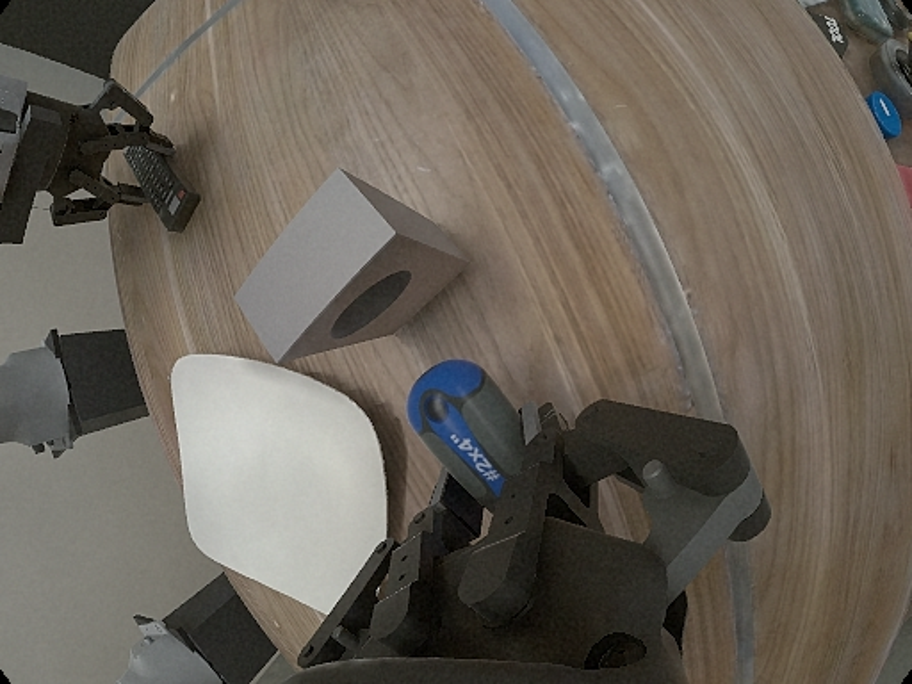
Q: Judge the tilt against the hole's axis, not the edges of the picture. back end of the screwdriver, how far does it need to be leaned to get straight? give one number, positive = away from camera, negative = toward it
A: +2°
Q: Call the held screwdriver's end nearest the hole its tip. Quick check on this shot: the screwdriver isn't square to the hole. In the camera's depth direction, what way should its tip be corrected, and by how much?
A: Toward the camera, 2°
